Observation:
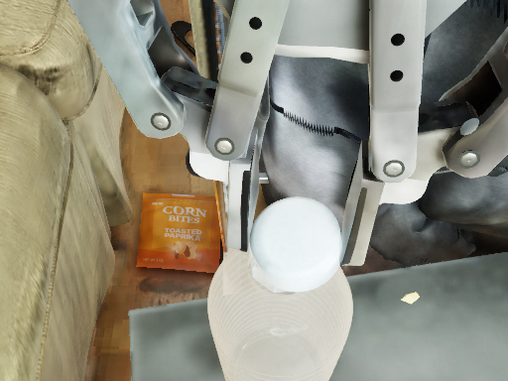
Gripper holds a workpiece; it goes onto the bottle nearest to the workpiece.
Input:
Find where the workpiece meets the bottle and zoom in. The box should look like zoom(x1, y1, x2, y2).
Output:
zoom(210, 190, 390, 370)
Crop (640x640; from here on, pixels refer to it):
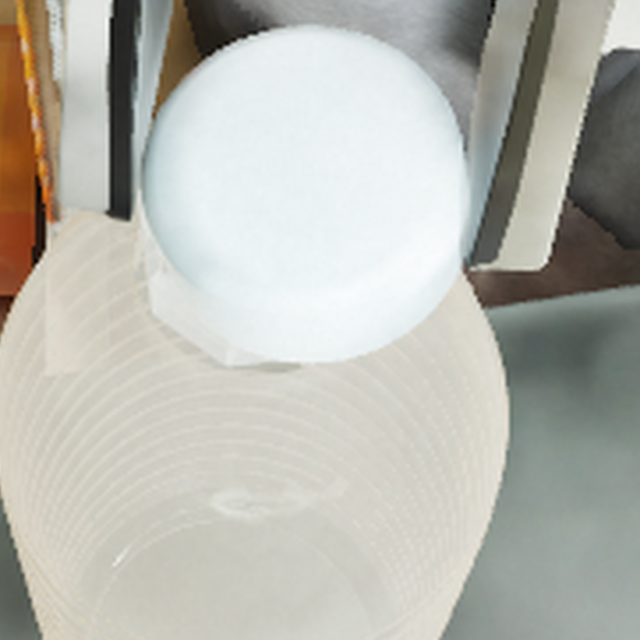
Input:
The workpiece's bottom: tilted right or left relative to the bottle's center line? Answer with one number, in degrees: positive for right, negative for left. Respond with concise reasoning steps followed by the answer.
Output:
Bottom at (315, 219)
10 mm back along its center line: (300, 172)
If it were straight, that would be at (322, 174)
The difference has a component of 21.5 px left
At about 10.86 px/mm, that's 21.5 / 10.86 = 2.0 mm
Its upper end leans asin(2.0 / 10) = 12° that way, so its bottom points right
Final answer: 12
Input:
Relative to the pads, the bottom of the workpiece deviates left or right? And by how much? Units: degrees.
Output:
Right, 12°
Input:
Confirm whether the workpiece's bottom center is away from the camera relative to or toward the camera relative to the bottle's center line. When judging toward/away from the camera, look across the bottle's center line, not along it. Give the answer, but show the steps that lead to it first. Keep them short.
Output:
Bottom at (315, 219), bottle at (258, 220)
Gap along the axis ≈ 4.9 mm
Pushed straight on, it lands at (312, 240)
Its miss has a component of 13.6 px toward the camera
Scale that way ≈ 9.16 px/mm
Offset = 13.6 / 9.16 = 1.5 mm
Final answer: Toward
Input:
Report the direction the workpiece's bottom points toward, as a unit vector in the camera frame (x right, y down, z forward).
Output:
[0.20, 0.53, 0.82]
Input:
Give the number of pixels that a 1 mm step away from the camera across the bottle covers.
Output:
9.1
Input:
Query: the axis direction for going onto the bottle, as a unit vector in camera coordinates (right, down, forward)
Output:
[0.01, 0.52, 0.86]
